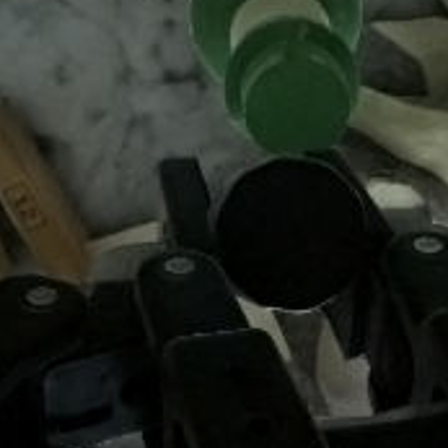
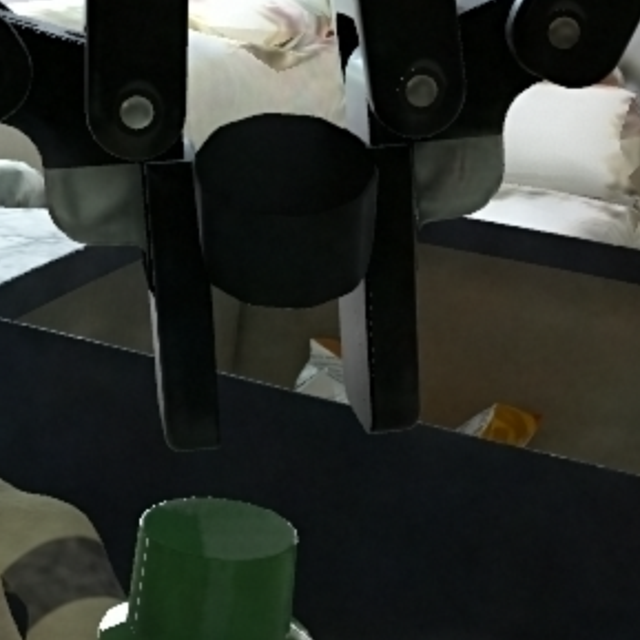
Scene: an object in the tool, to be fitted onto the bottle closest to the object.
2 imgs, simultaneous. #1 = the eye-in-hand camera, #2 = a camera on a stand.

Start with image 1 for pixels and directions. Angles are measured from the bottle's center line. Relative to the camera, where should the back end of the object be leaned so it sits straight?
Away from the camera
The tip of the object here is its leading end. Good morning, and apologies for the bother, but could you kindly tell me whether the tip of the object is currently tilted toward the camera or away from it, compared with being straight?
Away
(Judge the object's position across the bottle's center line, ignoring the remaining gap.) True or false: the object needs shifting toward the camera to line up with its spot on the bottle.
True
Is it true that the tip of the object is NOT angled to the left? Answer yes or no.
no
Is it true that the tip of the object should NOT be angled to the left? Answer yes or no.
yes
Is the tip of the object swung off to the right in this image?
No.
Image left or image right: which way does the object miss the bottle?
Image left
